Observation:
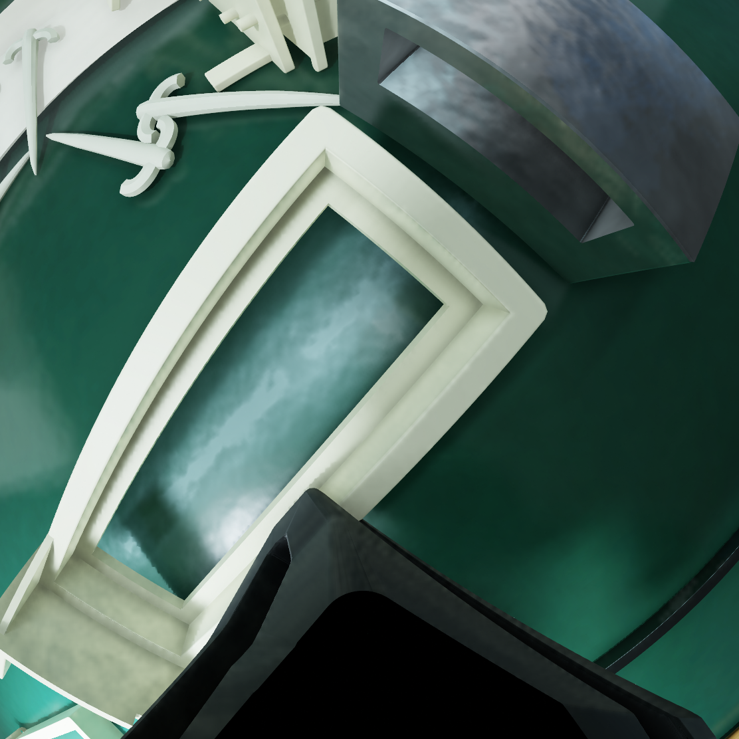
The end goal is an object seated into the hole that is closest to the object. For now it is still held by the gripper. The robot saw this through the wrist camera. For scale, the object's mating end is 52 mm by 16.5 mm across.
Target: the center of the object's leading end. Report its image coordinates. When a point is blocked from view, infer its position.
[435, 209]
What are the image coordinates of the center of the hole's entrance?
[500, 137]
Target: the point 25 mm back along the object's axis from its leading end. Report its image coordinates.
[344, 315]
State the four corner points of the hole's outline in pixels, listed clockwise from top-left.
[384, 27], [635, 225], [581, 243], [377, 83]
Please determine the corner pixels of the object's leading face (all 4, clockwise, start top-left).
[321, 100], [551, 310], [511, 299], [321, 131]
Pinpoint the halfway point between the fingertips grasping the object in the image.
[313, 519]
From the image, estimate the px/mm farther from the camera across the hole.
2.9
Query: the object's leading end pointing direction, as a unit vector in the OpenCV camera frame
[0.64, -0.74, -0.22]
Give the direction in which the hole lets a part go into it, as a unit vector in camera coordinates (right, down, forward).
[0.61, -0.79, -0.12]
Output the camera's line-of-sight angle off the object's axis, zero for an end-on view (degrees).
74
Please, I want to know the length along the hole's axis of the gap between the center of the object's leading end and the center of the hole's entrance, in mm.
19.2
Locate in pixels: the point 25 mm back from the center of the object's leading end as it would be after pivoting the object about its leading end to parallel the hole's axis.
[348, 318]
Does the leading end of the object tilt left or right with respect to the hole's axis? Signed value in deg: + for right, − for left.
2
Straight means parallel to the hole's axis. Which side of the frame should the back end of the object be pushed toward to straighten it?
Right
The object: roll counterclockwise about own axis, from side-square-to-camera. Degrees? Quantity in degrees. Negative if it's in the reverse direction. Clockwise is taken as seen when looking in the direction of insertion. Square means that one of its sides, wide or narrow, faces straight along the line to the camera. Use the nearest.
-8
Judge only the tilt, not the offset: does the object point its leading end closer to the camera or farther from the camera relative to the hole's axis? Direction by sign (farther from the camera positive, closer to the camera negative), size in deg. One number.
-6
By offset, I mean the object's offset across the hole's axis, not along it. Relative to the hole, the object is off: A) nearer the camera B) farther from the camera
B
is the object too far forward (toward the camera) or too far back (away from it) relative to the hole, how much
too far back, 3.2 mm
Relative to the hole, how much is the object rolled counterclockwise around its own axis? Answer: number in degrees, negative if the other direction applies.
-9
